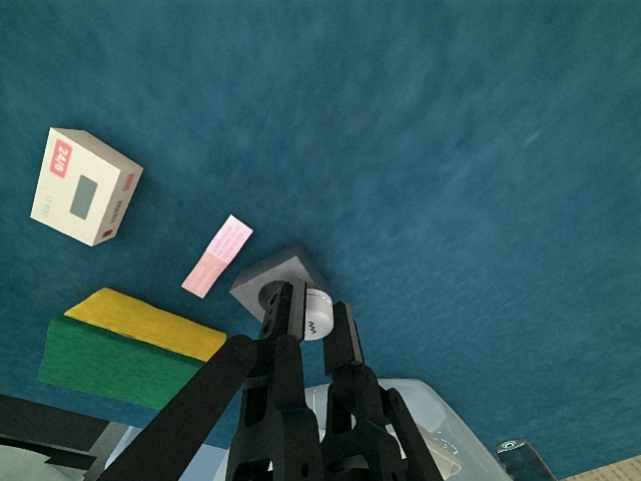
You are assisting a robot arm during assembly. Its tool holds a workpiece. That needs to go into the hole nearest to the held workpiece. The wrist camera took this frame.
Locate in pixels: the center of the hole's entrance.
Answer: (282, 299)
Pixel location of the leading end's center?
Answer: (309, 304)
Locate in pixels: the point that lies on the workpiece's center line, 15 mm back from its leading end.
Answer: (308, 325)
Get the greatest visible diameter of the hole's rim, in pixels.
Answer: 47 px
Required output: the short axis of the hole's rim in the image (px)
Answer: 36 px
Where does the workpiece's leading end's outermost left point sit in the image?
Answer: (286, 302)
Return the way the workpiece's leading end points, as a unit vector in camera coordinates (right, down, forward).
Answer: [-0.01, -0.56, 0.83]
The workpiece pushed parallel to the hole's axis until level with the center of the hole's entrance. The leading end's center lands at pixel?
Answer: (309, 298)
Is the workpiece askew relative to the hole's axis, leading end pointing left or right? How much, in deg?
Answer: right, 0.9°
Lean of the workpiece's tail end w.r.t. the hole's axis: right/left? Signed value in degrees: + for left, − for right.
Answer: 0.9
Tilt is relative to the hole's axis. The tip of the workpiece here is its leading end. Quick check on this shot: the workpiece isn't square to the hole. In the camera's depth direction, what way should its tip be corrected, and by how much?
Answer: Away from the camera, 9.0°
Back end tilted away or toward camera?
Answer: away
